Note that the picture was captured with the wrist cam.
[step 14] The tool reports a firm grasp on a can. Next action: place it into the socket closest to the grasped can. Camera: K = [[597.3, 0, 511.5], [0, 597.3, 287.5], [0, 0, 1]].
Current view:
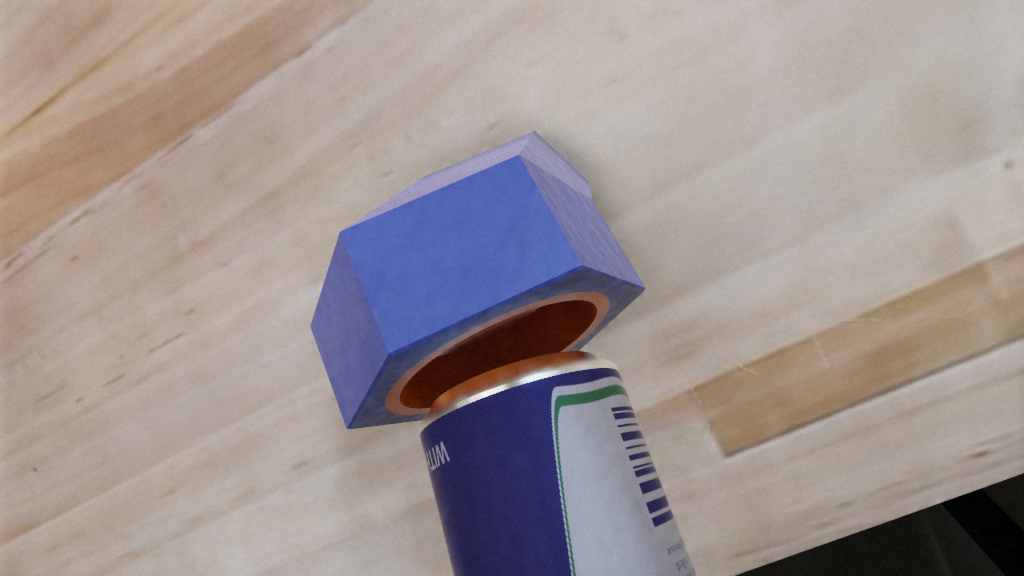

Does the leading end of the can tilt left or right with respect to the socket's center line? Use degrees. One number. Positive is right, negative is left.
8
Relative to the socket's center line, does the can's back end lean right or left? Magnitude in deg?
left, 8°
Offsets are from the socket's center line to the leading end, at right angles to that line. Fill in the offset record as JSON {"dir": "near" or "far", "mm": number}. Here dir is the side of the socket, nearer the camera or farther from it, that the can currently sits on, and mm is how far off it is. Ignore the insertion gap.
{"dir": "far", "mm": 3.6}
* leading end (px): [514, 383]
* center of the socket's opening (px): [501, 358]
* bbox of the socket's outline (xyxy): [399, 300, 596, 408]
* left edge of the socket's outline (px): [404, 405]
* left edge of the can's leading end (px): [430, 410]
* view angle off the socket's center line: 75°
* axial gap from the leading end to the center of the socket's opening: 6.5 mm
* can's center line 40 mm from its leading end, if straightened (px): [585, 533]
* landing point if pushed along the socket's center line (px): [503, 361]
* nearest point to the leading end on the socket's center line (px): [512, 380]
